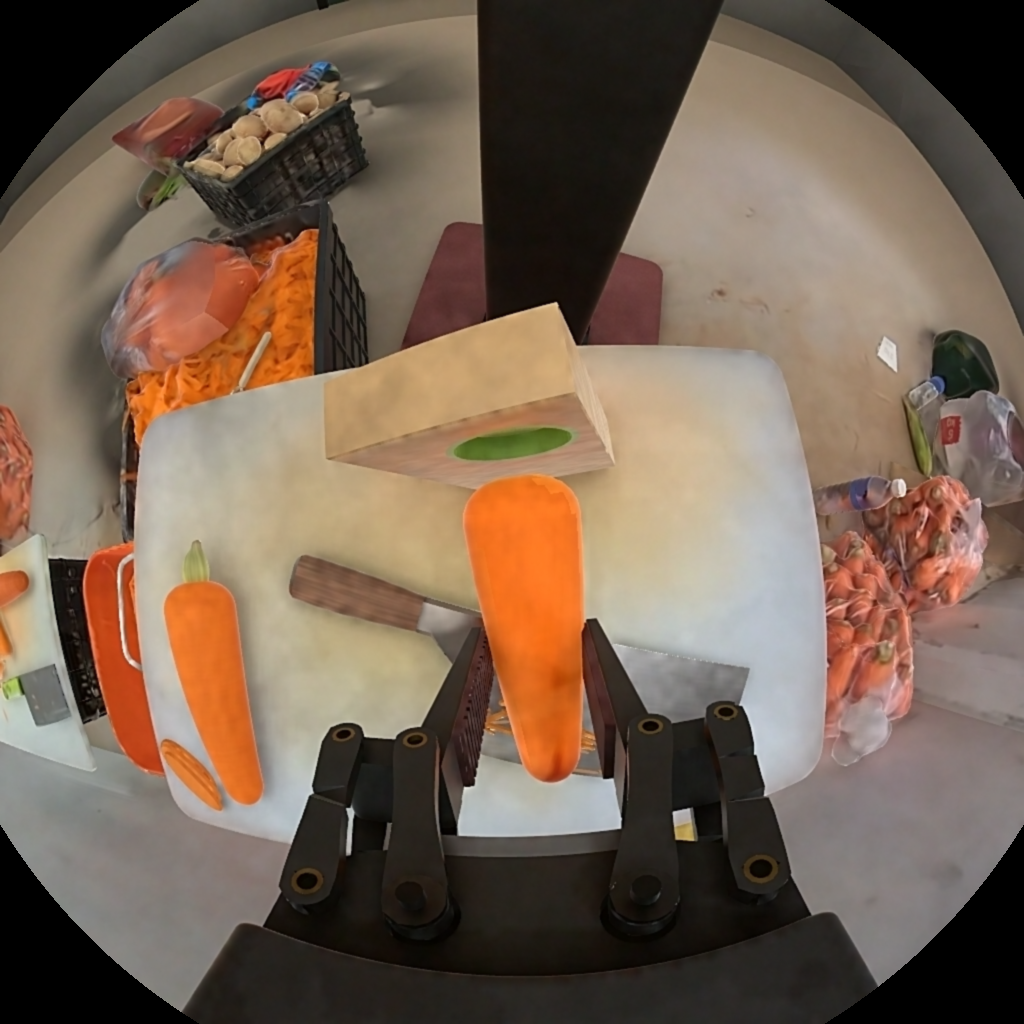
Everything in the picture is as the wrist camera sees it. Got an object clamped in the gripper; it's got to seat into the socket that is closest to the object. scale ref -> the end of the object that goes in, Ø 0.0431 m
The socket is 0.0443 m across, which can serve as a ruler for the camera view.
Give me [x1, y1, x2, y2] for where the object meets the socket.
[240, 360, 790, 910]
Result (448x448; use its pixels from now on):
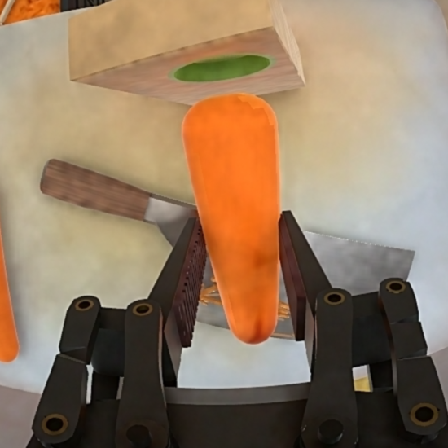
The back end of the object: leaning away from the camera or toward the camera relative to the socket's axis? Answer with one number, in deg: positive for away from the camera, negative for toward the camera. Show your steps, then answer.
If it were straight, the object would be seen about 81° from end-on
It's seen about 89° from end-on
Its back end leans 89 - 81 = 8° away from the camera, so its leading end points toward the camera
Answer: 8
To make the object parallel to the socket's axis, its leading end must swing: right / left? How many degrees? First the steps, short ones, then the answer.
Leading end at [225, 94]
50 mm back along its center line: [237, 196]
If it were straight, that would be at [240, 199]
The difference has a component of 1.7 px left
At about 2.07 px/mm, that's 1.7 / 2.07 = 0.8 mm
Its back end leans asin(0.8 / 50) = 1° that way, so its leading end points right
Answer: 1° left
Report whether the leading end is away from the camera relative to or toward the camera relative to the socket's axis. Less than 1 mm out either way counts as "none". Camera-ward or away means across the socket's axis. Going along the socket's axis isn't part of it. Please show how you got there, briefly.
Leading end at [225, 94], socket at [222, 69]
Gap along the axis ≈ 10.1 mm
Pushed straight in, it lands at [222, 74]
Its miss has a component of 4.3 px away from the camera
Scale that way ≈ 0.49 px/mm
Offset = 4.3 / 0.49 = 8.8 mm
Answer: Away
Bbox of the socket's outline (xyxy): [173, 54, 270, 81]
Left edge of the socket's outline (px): [174, 77]
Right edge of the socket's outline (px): [270, 63]
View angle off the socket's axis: 76°
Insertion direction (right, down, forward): [-0.14, -0.99, 0.08]
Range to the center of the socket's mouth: 15.4 cm
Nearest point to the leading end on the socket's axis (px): [225, 91]
